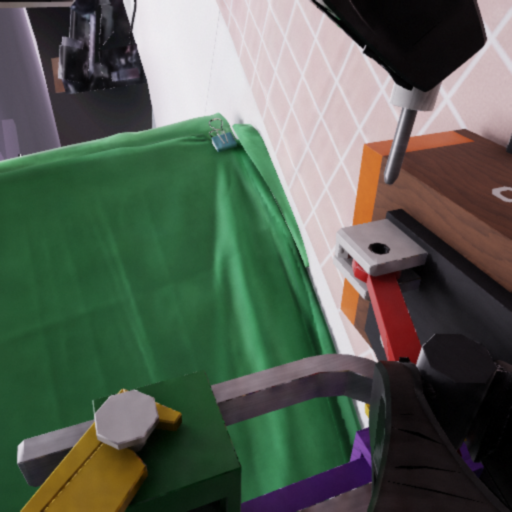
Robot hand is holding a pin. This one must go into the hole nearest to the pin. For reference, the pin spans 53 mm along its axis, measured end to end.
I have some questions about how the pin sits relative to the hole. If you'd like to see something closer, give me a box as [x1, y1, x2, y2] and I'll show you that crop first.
[270, 90, 490, 310]
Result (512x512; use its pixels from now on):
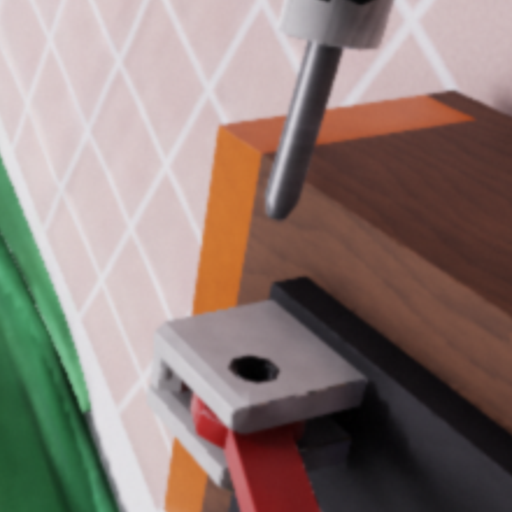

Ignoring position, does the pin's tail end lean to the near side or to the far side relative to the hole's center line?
Far side

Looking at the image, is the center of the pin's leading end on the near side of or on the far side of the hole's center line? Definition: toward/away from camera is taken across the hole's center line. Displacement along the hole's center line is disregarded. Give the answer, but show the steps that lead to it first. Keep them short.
Leading end at [275, 218], hole at [254, 369]
Gap along the axis ≈ 29.2 mm
Pushed straight in, it lands at [246, 378]
Its miss has a component of 10.4 px to the near side
Scale that way ≈ 3.27 px/mm
Offset = 10.4 / 3.27 = 3.2 mm
Answer: Near side
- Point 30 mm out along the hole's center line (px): [285, 205]
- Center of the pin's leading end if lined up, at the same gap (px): [284, 210]
